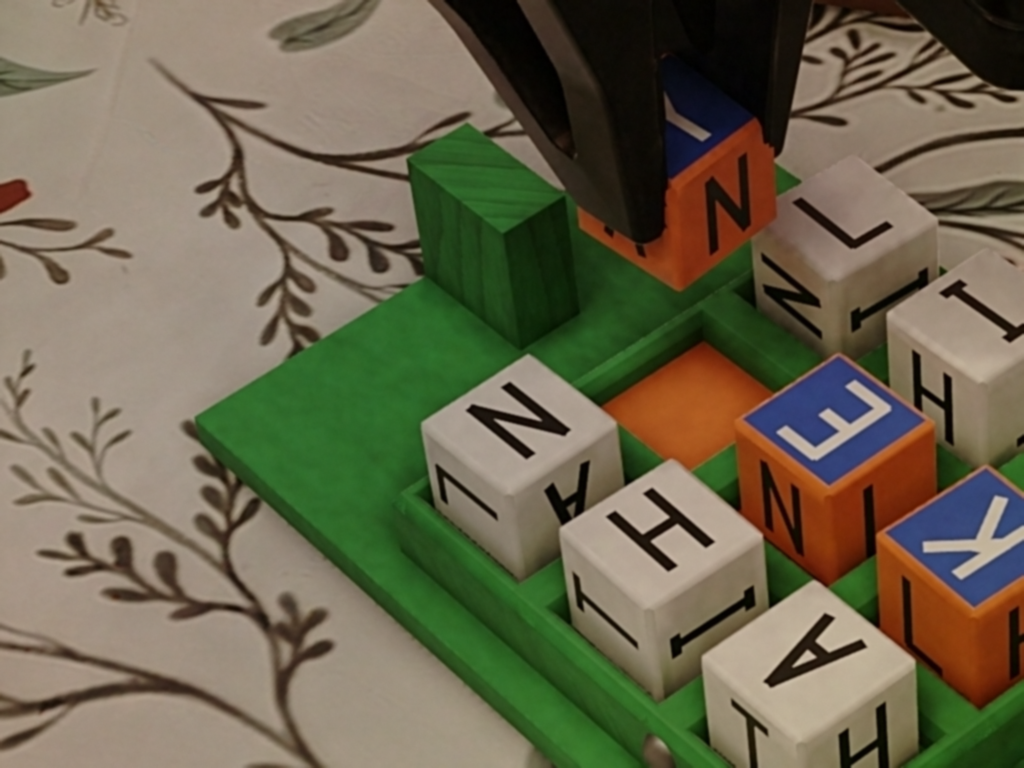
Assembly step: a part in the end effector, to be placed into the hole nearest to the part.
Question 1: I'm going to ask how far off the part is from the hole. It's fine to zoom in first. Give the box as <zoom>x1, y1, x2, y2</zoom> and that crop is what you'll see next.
<zoom>370, 10, 900, 540</zoom>
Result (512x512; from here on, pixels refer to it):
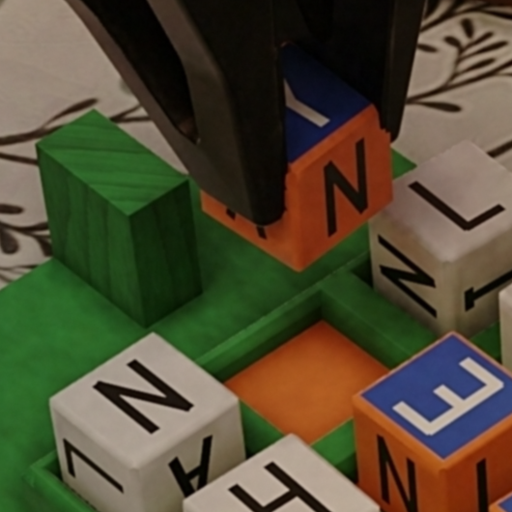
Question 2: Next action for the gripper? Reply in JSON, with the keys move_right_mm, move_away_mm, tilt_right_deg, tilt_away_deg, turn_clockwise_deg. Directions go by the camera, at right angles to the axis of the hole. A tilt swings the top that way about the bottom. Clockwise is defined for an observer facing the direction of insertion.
{"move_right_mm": -0.2, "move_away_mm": 0.1, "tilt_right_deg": -1, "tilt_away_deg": 2, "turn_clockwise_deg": 5}
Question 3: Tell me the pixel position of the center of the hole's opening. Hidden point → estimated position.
(312, 366)
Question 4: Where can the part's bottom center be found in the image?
(297, 207)
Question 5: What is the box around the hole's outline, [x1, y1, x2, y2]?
[201, 289, 424, 447]
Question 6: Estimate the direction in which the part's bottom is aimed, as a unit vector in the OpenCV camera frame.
[0.09, 0.69, 0.72]
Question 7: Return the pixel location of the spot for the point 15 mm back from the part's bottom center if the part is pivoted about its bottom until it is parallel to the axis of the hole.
(290, 126)
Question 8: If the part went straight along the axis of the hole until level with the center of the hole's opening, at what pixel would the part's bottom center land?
(313, 367)
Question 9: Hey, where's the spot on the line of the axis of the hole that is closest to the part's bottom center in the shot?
(296, 206)
